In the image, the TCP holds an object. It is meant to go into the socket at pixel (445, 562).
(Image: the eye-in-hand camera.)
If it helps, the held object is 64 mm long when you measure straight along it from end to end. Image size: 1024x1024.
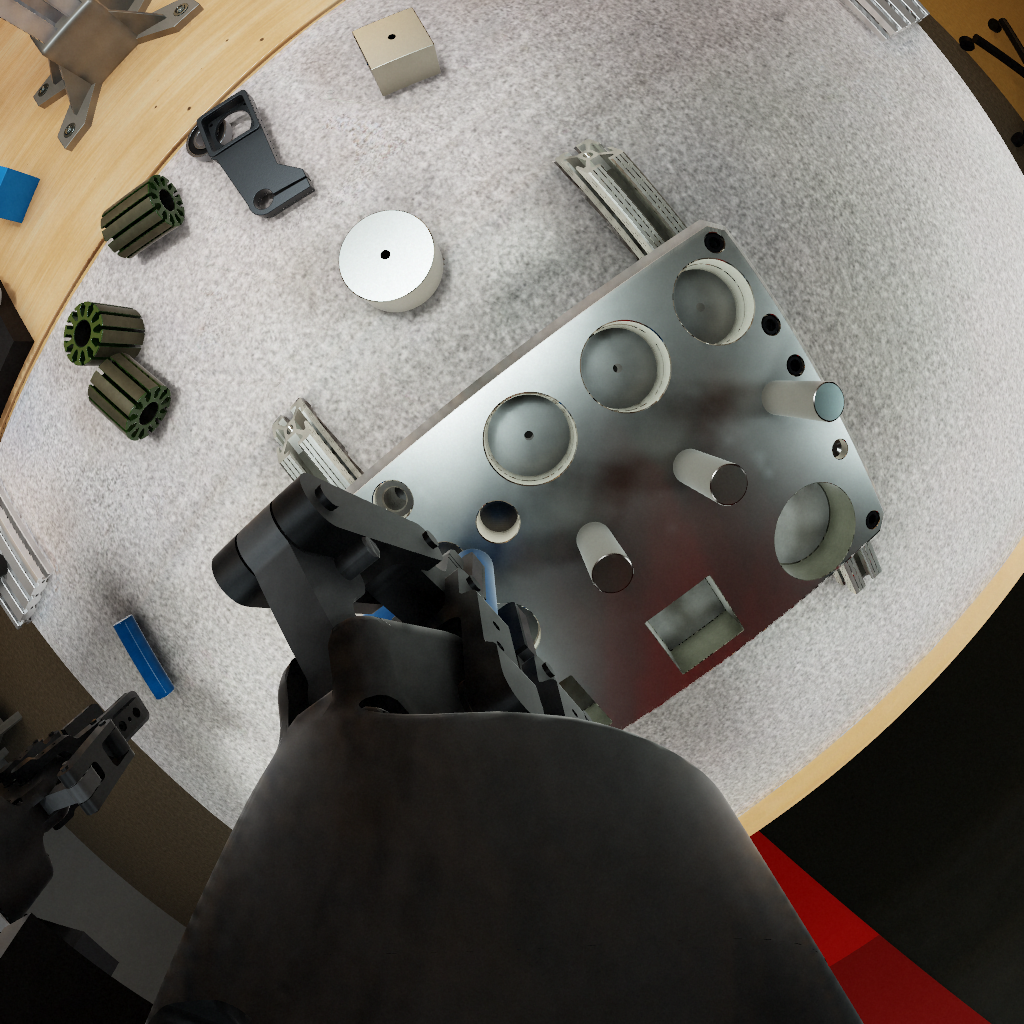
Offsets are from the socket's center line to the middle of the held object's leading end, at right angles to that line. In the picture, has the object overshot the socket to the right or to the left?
It has overshot to the right.
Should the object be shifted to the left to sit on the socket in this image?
Yes
